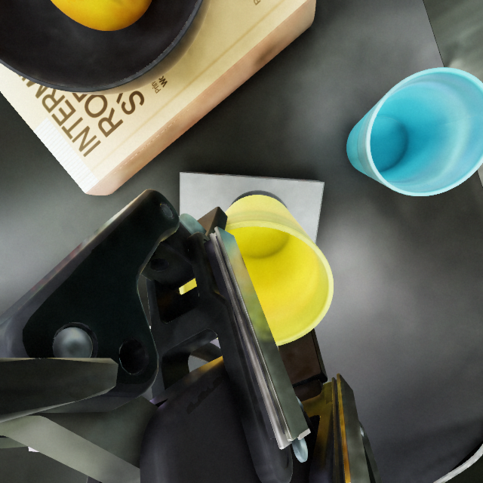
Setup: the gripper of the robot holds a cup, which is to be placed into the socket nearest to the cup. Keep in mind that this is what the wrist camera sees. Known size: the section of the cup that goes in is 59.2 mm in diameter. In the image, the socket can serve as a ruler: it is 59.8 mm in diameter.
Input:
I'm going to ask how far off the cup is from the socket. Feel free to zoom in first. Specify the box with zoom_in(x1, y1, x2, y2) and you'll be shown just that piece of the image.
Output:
zoom_in(170, 160, 350, 340)
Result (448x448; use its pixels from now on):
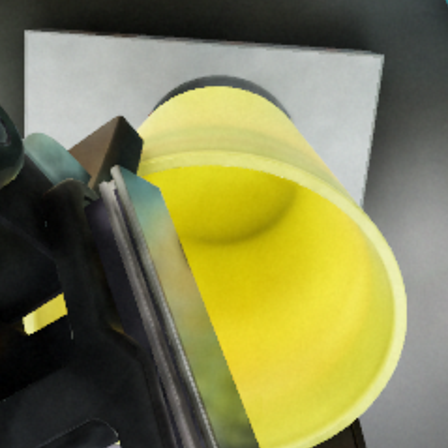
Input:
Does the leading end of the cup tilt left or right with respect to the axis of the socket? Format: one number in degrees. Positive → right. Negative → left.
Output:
-1
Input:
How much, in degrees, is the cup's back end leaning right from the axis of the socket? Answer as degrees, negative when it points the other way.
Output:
+1
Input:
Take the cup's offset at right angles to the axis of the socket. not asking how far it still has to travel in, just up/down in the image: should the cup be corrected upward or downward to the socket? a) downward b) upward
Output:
a
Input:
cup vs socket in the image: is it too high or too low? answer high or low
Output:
high
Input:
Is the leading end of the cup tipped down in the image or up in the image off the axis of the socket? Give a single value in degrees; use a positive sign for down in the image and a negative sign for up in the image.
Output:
-10
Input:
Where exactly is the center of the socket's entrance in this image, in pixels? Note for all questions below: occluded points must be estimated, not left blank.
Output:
(218, 155)
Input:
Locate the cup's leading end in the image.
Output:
(217, 168)
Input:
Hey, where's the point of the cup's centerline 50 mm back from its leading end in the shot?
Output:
(216, 244)
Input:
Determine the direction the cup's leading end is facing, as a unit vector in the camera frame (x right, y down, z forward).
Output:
[0.06, -0.43, 0.90]
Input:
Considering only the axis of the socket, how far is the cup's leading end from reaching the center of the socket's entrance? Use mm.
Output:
Can't tell exactly from nearly end-on: about 28 to 55 mm. A look from the side would help.
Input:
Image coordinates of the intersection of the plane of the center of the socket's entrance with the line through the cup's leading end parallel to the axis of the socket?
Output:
(219, 147)
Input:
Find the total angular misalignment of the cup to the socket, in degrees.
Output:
10 degrees
